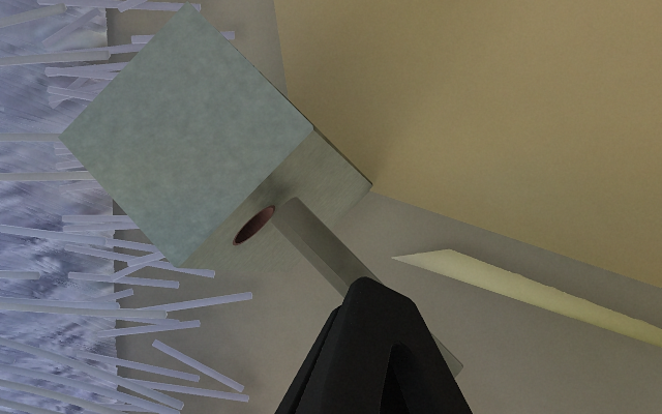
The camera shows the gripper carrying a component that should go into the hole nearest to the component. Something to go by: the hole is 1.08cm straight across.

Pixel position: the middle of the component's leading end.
(283, 209)
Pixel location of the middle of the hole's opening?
(254, 225)
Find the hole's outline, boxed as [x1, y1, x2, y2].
[234, 207, 272, 243]
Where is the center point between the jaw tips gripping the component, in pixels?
(372, 303)
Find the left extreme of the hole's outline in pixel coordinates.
(235, 243)
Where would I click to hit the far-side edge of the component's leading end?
(286, 212)
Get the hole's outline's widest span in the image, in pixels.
51 px
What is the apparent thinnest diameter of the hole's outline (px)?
13 px
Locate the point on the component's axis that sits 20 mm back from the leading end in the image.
(348, 275)
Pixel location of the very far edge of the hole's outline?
(258, 229)
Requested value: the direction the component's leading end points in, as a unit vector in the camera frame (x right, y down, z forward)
[-0.70, -0.70, 0.18]
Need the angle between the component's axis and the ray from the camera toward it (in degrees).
77.4 degrees
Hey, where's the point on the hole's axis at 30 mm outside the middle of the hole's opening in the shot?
(350, 327)
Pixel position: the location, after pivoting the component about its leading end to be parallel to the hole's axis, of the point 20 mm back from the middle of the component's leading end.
(347, 276)
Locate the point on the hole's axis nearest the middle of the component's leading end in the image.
(260, 232)
